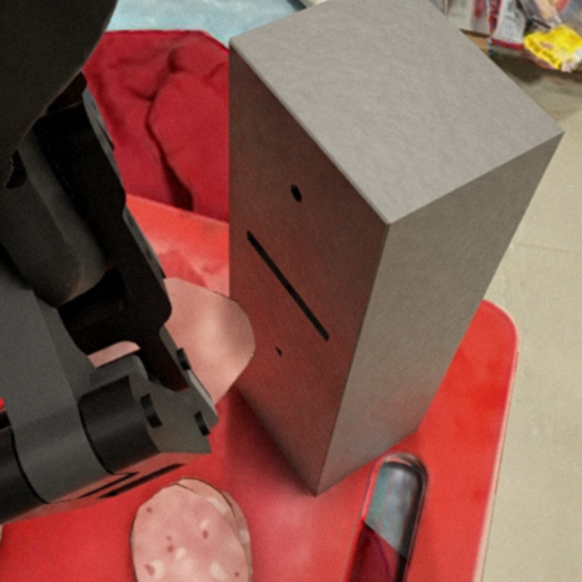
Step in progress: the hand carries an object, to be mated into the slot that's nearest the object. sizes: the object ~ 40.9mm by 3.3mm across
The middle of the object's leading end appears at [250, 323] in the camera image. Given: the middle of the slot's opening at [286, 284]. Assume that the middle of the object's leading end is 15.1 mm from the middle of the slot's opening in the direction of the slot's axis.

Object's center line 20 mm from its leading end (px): [184, 344]
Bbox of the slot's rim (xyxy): [246, 231, 328, 339]
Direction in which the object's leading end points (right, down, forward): [0.88, -0.28, 0.39]
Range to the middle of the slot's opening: 24.4 cm
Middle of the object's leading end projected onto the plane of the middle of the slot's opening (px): [294, 299]
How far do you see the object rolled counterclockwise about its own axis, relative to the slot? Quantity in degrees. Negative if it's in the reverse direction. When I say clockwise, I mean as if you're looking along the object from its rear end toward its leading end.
-18
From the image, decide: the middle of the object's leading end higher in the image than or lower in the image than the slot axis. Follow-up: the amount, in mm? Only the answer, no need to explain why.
Lower, 5.1 mm
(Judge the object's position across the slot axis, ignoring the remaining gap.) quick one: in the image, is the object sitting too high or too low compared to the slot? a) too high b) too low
b
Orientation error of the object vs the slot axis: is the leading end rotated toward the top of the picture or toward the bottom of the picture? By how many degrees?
Down, 10 deg
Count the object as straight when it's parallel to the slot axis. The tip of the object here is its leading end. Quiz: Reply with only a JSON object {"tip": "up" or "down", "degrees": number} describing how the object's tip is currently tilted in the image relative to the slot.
{"tip": "down", "degrees": 10}
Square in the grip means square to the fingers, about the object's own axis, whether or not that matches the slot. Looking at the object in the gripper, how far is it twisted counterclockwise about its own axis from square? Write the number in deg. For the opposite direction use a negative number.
-18
